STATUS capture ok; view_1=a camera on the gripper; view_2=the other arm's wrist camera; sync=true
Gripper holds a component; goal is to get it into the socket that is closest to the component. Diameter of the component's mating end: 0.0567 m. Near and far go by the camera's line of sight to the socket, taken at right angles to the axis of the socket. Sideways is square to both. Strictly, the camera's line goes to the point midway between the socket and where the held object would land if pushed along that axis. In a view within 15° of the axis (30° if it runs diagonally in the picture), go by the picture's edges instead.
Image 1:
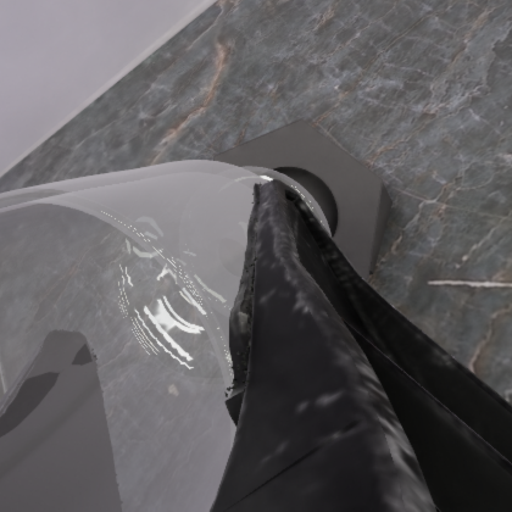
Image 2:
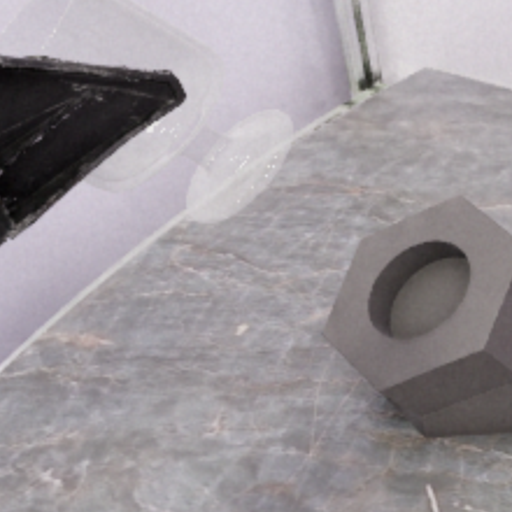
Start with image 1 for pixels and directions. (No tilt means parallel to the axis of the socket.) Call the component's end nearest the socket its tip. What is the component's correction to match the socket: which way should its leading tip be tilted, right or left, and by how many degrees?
Left, 7 degrees
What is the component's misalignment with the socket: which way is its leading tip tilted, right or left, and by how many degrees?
Right, 7 degrees
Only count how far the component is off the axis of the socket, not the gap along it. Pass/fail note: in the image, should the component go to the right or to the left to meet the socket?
To the left
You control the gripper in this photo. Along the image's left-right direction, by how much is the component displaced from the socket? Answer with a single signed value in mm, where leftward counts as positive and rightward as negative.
-5.4 mm
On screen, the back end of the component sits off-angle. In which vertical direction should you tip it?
Up
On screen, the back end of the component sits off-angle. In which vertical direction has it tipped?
Down
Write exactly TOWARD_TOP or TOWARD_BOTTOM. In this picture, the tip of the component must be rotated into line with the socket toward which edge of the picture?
TOWARD_BOTTOM
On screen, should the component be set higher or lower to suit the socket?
lower
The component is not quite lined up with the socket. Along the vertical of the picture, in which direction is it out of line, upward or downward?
Upward
